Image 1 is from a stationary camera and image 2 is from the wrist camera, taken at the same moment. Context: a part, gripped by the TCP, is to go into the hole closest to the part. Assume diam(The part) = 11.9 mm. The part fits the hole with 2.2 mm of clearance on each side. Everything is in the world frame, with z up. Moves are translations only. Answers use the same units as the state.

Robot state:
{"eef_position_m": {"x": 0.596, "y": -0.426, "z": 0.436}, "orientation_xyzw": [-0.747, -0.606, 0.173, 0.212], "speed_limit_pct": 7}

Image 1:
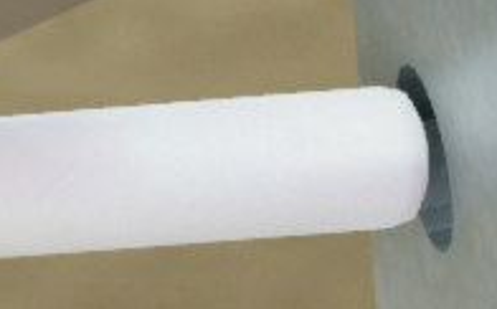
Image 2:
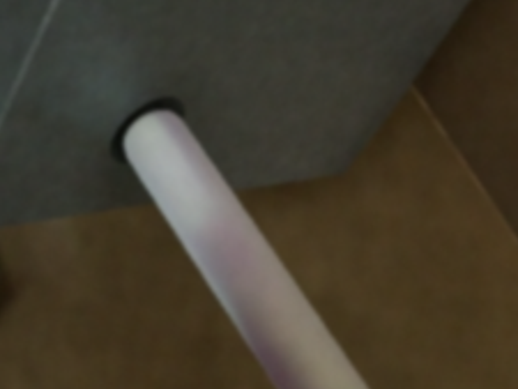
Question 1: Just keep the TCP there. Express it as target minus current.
{"x": 0.000, "y": 0.000, "z": 0.000}

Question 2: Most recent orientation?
[-0.747, -0.606, 0.173, 0.212]
